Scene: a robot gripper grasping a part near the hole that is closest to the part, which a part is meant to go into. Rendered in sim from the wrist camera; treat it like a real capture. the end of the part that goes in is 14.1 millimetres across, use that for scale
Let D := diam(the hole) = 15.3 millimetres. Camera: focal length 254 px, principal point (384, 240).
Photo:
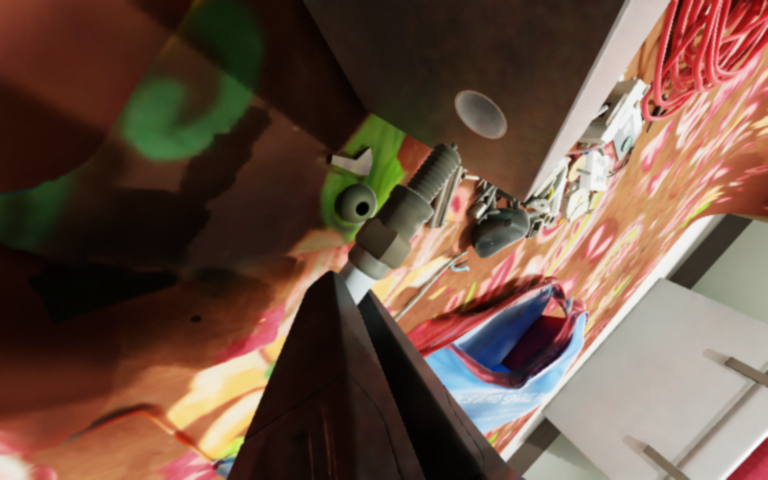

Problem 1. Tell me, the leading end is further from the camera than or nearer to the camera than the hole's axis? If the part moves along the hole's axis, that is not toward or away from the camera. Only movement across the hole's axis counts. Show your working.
Leading end at (455, 144), hole at (479, 116)
Gap along the axis ≈ 7.9 mm
Pushed straight in, it lands at (472, 123)
Its miss has a component of 10.5 px further from the camera
Scale that way ≈ 1.91 px/mm
Offset = 10.5 / 1.91 = 5.5 mm
Answer: further

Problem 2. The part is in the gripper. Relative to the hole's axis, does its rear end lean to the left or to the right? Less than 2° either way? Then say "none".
right

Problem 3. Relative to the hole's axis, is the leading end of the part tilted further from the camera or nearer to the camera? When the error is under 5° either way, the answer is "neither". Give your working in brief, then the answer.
Leading end at (455, 144)
50 mm back along its center line: (356, 279)
If it were straight, that would be at (350, 272)
The difference has a component of 2.0 px nearer to the camera
At about 0.76 px/mm, that's 2.0 / 0.76 = 2.6 mm
Its rear end leans asin(2.6 / 50) = 3° that way, so its leading end points further from the camera
Answer: neither

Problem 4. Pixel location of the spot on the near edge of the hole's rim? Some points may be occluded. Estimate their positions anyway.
(490, 102)

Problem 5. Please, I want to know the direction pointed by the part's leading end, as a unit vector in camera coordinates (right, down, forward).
[0.59, -0.81, 0.01]
